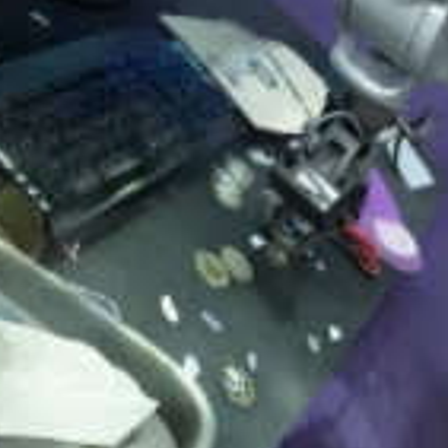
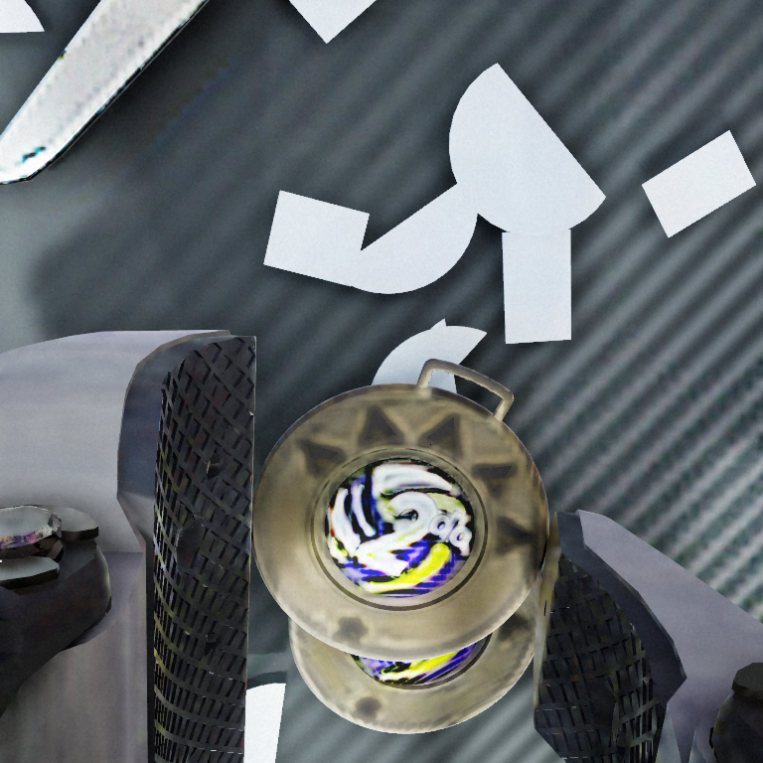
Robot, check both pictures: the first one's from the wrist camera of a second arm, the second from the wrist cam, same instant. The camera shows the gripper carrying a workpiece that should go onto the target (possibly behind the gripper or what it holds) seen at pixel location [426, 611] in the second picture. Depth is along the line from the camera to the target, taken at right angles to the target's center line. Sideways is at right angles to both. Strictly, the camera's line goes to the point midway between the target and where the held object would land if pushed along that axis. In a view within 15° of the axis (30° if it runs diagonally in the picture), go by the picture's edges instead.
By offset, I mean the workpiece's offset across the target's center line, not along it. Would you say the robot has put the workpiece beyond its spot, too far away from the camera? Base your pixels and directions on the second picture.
No
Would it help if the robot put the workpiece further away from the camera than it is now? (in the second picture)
Yes
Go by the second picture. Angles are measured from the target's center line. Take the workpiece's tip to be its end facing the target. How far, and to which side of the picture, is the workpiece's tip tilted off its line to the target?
8° to the right
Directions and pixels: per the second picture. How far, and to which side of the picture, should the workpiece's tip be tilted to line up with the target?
8° to the left
